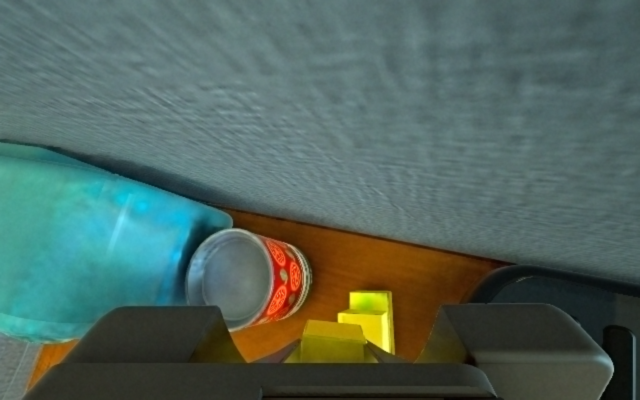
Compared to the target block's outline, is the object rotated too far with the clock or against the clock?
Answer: with
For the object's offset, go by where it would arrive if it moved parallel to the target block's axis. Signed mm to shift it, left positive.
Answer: -9.9 mm
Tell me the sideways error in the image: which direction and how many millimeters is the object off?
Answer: Left, 9.9 mm
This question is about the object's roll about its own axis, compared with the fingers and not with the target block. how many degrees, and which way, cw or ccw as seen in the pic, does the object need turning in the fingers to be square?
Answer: 6.5° ccw
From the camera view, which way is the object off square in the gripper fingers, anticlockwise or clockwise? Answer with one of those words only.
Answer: clockwise
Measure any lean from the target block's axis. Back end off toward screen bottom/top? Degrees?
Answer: Toward screen bottom, 7.0°
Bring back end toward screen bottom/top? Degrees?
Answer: Toward screen top, 7.0°
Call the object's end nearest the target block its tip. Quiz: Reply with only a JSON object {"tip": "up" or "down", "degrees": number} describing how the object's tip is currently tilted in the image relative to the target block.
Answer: {"tip": "up", "degrees": 7.0}
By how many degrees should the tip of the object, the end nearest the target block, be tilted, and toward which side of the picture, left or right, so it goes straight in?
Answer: 15.5° to the right
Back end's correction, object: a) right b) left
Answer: b
